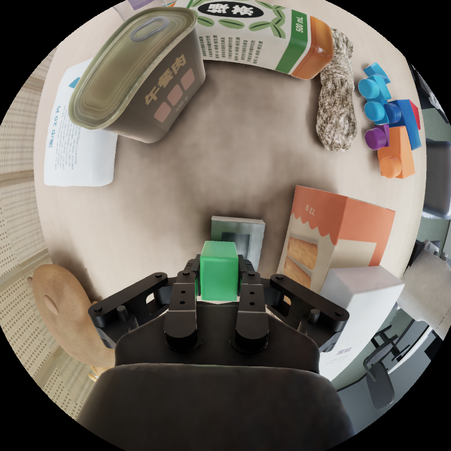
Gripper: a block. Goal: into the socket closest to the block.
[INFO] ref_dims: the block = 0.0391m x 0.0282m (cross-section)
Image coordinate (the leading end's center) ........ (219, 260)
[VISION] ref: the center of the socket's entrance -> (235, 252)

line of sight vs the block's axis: 24 degrees
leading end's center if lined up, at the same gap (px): (235, 254)
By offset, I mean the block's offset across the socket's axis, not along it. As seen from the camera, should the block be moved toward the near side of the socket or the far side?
near
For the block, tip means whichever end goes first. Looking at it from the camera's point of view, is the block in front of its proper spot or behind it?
behind
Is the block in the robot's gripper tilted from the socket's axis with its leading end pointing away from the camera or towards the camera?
away
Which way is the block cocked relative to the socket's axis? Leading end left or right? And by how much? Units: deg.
1 degree left
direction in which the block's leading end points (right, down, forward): [-0.02, -0.21, 0.98]
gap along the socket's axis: 5 mm
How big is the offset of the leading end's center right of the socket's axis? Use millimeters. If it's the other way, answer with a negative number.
-15
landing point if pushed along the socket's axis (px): (220, 257)
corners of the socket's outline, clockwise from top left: (221, 231), (253, 233), (247, 270), (218, 268)
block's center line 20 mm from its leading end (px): (219, 269)
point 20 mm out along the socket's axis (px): (236, 262)
